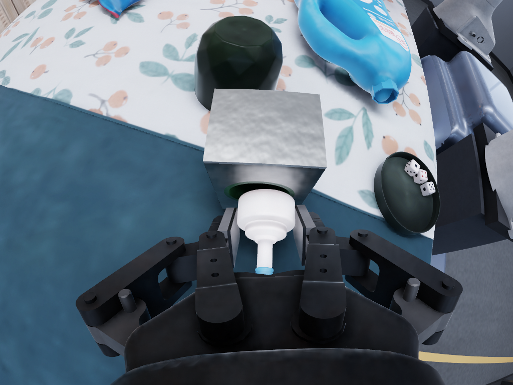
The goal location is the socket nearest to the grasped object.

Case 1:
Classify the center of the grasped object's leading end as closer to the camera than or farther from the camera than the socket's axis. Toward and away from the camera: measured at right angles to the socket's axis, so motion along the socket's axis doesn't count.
Farther
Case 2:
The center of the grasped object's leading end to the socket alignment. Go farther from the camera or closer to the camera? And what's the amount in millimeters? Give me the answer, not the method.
Closer, 6 mm
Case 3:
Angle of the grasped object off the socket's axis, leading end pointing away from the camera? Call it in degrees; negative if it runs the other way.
11
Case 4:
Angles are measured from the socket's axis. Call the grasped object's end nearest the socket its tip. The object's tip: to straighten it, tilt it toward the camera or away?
Toward, by 11°.
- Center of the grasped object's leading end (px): [266, 202]
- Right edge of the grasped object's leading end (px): [294, 203]
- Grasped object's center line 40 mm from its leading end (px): [264, 266]
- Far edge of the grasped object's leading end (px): [265, 214]
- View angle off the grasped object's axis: 63 degrees
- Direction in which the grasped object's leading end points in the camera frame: [0.04, -0.87, 0.50]
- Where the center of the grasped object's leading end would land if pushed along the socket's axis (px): [266, 197]
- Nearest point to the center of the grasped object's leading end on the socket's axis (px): [258, 199]
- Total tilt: 11 degrees
